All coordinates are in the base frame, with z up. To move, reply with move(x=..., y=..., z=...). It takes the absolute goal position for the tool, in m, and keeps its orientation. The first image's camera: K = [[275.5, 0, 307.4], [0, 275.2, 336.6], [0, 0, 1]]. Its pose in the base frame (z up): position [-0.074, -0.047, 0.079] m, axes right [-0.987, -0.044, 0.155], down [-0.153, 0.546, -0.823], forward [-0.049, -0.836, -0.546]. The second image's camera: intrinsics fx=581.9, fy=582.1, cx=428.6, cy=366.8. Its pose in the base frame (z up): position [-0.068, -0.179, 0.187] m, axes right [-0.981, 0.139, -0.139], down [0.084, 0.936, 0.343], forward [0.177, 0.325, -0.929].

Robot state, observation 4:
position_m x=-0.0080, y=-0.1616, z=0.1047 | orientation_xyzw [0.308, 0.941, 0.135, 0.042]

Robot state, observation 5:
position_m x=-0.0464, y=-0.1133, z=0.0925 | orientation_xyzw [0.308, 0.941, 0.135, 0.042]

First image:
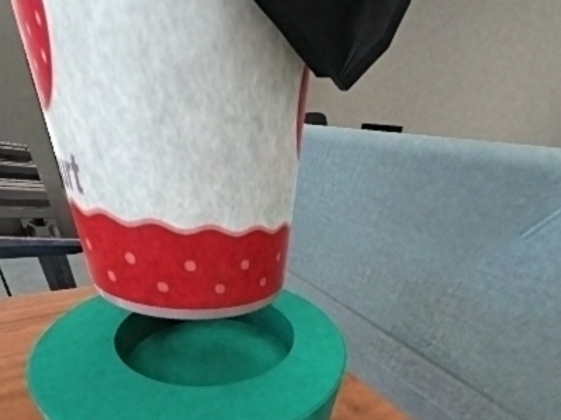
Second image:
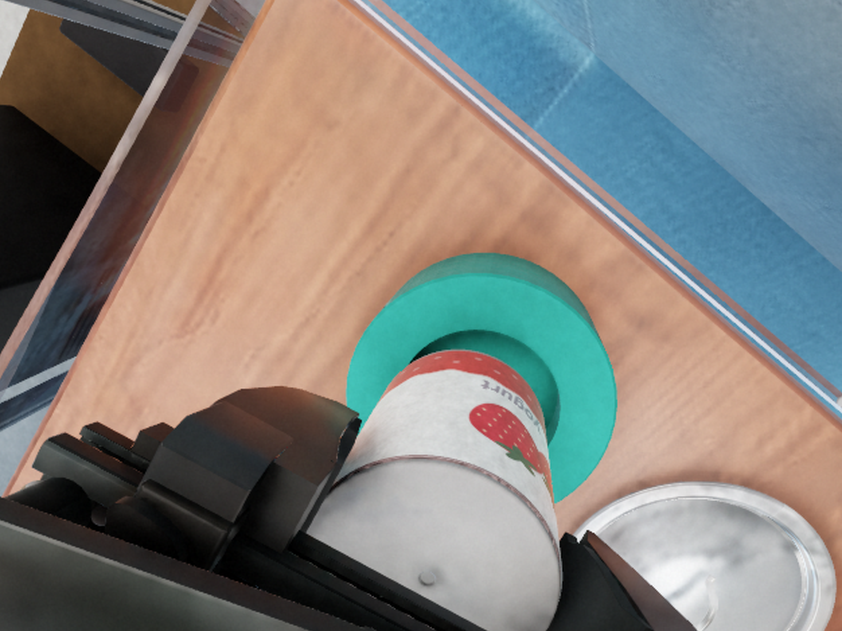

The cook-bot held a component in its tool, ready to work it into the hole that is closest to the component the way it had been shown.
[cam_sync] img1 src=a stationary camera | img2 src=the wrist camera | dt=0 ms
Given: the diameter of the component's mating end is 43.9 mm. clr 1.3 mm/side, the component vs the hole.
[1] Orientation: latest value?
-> [0.308, 0.941, 0.135, 0.042]
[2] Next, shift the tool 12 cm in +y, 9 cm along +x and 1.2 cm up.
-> move(x=0.0436, y=0.0067, z=0.1045)
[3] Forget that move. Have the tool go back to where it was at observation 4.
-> move(x=-0.0080, y=-0.1616, z=0.1047)
